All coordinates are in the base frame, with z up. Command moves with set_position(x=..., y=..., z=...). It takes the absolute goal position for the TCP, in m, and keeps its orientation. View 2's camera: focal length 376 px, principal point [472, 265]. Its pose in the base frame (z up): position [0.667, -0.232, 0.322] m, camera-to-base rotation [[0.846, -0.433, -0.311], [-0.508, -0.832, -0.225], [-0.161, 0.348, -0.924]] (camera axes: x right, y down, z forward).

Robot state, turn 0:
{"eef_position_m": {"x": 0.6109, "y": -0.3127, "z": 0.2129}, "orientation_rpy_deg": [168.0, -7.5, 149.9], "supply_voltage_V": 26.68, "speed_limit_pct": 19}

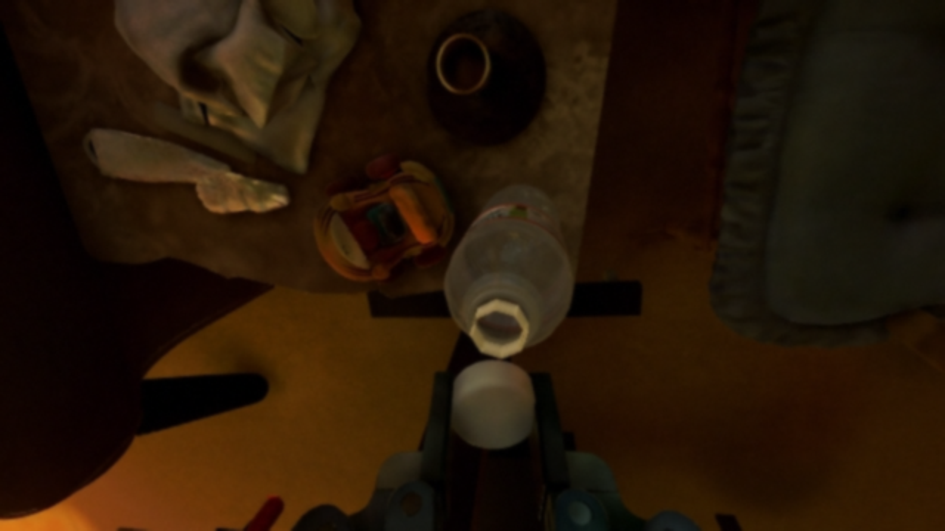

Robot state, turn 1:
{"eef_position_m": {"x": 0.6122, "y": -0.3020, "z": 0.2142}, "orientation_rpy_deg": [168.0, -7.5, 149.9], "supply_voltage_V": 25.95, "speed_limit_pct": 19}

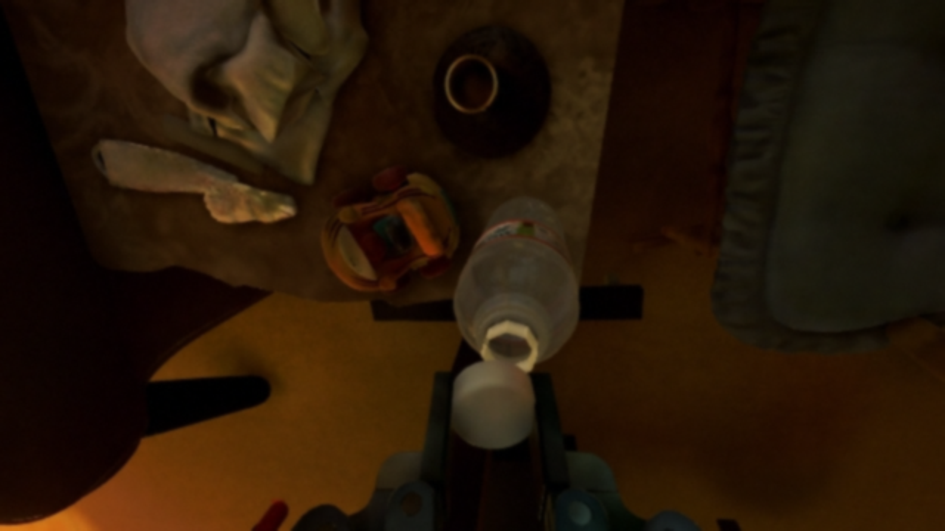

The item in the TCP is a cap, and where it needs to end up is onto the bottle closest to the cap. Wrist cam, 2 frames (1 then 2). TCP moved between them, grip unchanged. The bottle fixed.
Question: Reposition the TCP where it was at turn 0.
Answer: set_position(x=0.6109, y=-0.3127, z=0.2129)

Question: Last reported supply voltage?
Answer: 25.95 V
